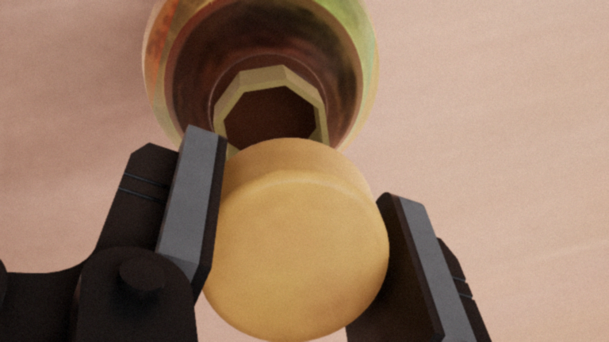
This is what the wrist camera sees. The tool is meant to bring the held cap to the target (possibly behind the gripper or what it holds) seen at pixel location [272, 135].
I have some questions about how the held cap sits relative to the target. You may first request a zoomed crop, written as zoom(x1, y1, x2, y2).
zoom(140, 12, 470, 342)
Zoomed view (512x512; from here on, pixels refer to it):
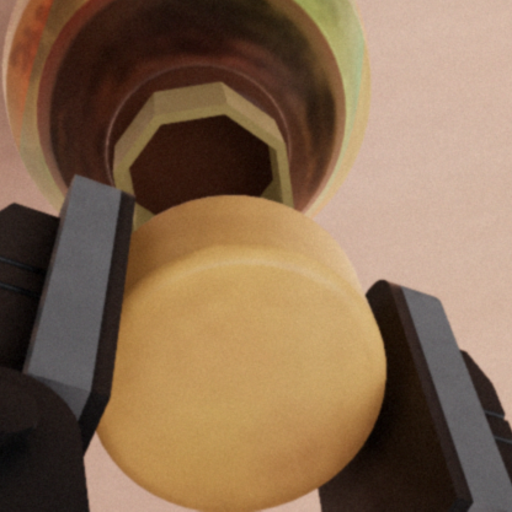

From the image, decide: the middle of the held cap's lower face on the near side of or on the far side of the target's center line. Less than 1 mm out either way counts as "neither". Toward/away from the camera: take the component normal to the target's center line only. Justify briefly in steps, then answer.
Leading end at (227, 320), target at (204, 192)
Gap along the axis ≈ 29.7 mm
Pushed straight on, it lands at (210, 227)
Its miss has a component of 35.6 px to the far side
Scale that way ≈ 6.73 px/mm
Offset = 35.6 / 6.73 = 5.3 mm
Final answer: Far side

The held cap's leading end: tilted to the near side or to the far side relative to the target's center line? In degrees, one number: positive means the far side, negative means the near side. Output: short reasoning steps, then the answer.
Leading end at (227, 320)
10 mm back along its center line: (235, 361)
If it were straight, that would be at (234, 362)
The difference has a component of 1.5 px to the near side
At about 8.39 px/mm, that's 1.5 / 8.39 = 0.2 mm
Its rear end leans asin(0.2 / 10) = 1° that way, so its leading end points to the far side
Final answer: 1

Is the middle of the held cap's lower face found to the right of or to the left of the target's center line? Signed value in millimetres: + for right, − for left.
0.0

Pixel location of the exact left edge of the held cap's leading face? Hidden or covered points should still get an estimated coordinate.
(92, 345)

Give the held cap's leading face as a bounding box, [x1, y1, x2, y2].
[89, 191, 360, 438]

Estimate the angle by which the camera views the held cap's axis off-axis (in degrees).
26

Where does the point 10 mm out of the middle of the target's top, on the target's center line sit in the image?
(209, 217)

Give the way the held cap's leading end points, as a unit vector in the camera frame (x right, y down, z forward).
[-0.11, -0.36, 0.93]
